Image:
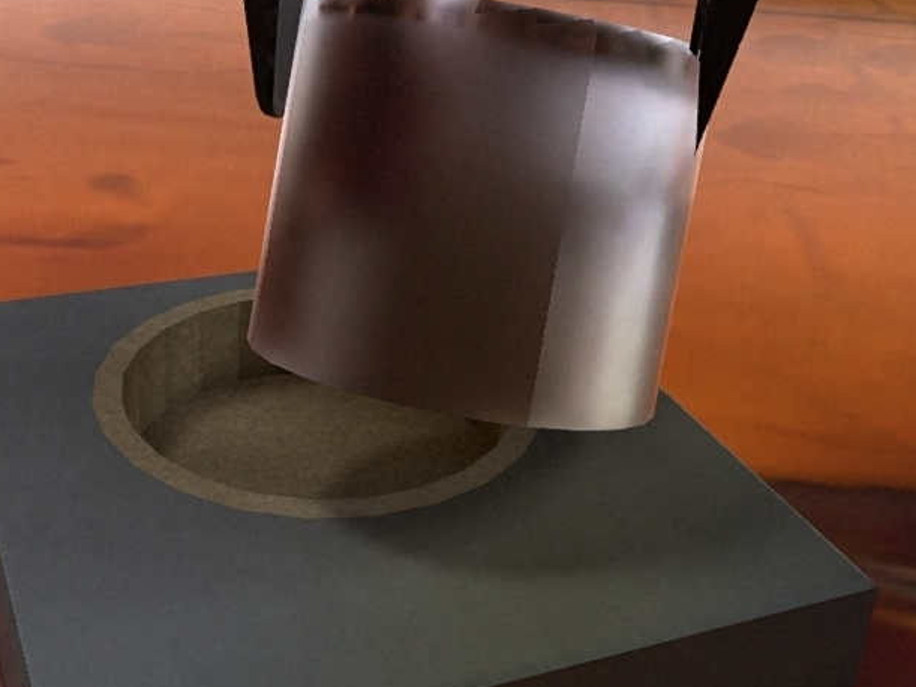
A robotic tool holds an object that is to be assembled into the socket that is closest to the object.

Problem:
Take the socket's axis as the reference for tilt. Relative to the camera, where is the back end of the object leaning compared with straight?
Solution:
Away from the camera
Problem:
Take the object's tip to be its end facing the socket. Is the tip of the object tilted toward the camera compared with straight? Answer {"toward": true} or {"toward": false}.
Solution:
{"toward": true}
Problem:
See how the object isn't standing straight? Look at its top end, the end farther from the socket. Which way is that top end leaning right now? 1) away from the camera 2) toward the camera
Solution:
1
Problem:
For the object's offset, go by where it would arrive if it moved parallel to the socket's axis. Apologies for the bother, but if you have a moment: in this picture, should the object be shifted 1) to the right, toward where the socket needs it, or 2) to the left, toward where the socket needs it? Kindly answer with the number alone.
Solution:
2
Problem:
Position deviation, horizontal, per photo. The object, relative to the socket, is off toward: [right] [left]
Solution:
Right
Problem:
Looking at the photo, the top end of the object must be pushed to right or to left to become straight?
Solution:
left
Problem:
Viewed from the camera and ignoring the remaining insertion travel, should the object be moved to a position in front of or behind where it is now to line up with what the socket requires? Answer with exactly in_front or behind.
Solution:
behind
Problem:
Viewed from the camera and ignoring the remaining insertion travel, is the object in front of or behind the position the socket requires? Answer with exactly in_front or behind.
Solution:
in_front
